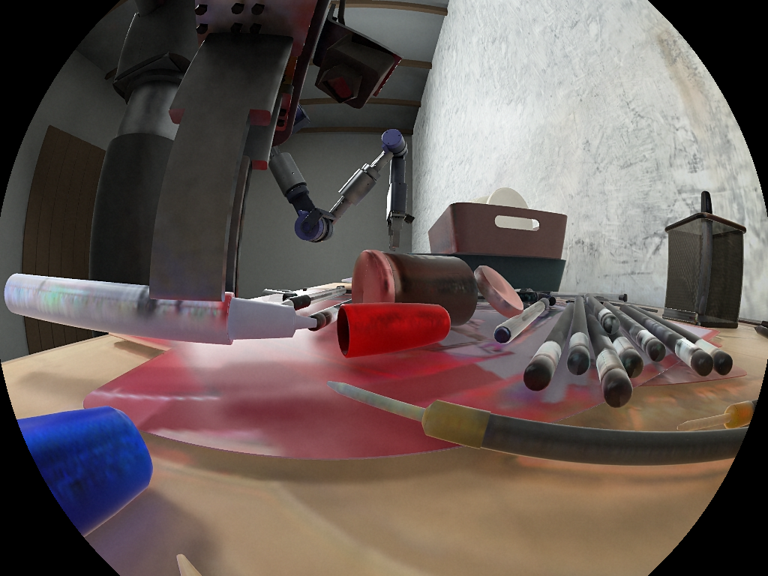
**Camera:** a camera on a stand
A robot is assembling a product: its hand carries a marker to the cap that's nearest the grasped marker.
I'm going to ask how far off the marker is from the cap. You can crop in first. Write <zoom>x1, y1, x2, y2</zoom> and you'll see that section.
<zoom>200, 240, 370, 410</zoom>
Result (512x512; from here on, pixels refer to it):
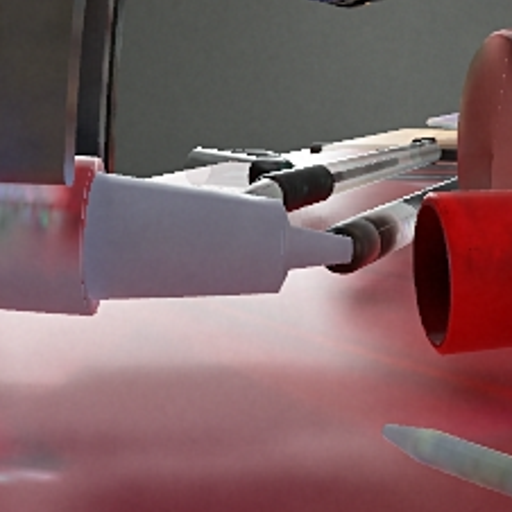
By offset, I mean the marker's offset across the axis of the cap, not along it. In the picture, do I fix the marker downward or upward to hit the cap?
Fix it downward in the picture.
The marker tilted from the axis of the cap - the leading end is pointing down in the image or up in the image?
down
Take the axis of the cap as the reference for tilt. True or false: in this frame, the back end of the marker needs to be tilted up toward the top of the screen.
False
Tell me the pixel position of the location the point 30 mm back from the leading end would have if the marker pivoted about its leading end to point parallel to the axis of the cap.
x=38, y=259
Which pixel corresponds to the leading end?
x=350, y=249
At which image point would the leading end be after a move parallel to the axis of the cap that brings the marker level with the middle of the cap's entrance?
x=428, y=246
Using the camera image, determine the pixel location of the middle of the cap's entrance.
x=430, y=274
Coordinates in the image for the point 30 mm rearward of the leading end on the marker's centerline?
x=39, y=232
